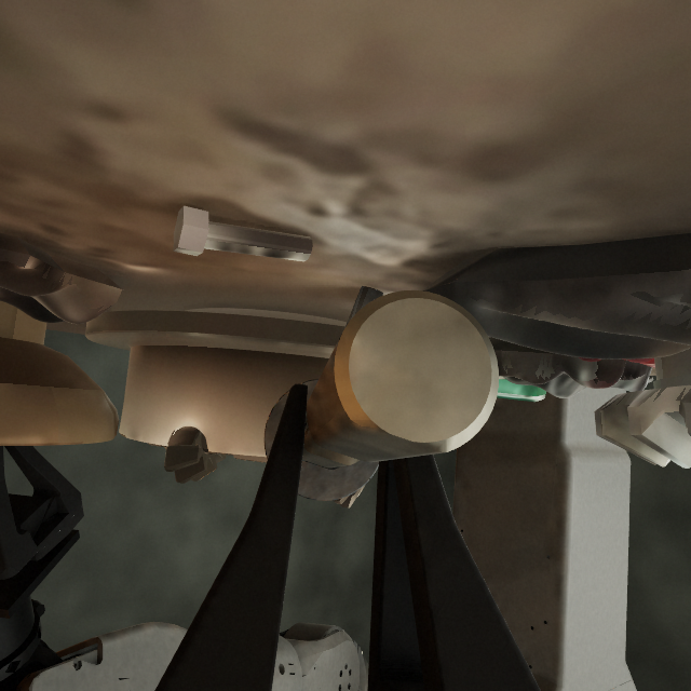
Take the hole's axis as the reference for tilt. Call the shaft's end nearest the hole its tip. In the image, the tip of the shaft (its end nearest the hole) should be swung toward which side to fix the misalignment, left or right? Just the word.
right
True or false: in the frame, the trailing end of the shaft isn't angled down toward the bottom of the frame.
True
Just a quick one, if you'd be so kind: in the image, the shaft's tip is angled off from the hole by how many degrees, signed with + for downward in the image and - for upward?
+7°
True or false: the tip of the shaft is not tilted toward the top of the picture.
True
